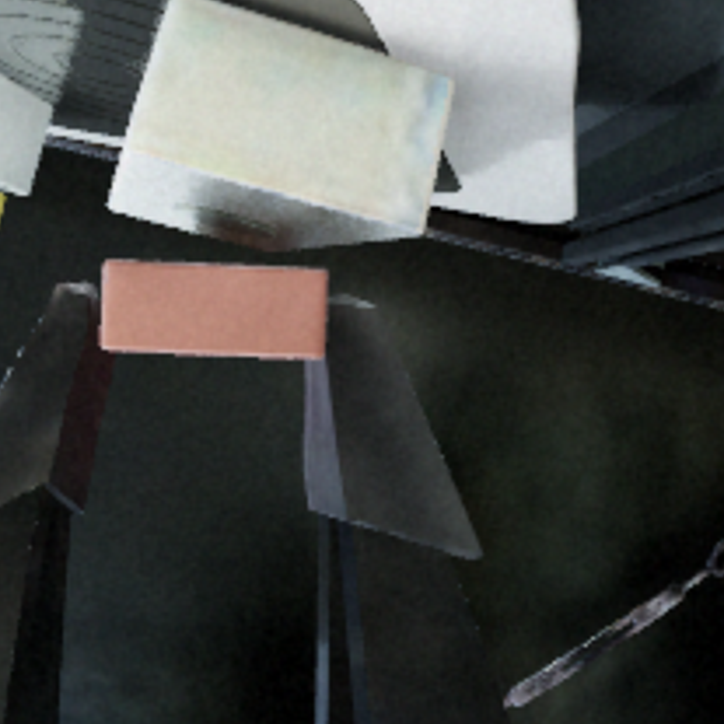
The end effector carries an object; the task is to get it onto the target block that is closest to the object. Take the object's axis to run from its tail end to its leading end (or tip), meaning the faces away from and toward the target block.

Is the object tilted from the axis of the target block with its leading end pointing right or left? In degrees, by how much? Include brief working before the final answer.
Leading end at [216, 262]
10 mm back along its center line: [214, 329]
If it were straight, that would be at [200, 327]
The difference has a component of 13.6 px right
At about 6.74 px/mm, that's 13.6 / 6.74 = 2.0 mm
Its tail end leans asin(2.0 / 10) = 12° that way, so its leading end points left
=> 12 deg left
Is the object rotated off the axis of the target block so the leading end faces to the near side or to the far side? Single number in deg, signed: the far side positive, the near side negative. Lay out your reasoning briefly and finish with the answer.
If it were straight, the object would be seen about 86° from end-on
It's seen about 90° from end-on
Its tail end leans 90 - 86 = 4° to the far side, so its leading end points to the near side
=> -4
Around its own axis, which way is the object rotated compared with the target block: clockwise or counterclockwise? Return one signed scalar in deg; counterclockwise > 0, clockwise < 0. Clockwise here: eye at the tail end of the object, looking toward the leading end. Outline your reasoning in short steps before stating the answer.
Across its leading end, its midline runs from [133, 258] to [300, 265]
Matched to the target block, that would run from [132, 258] to [298, 265]
So it's rolled about 9° counterclockwise
=> 9
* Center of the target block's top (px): [226, 224]
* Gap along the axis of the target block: 6.0 mm
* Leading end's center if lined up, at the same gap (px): [216, 263]
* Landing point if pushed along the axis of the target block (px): [226, 223]
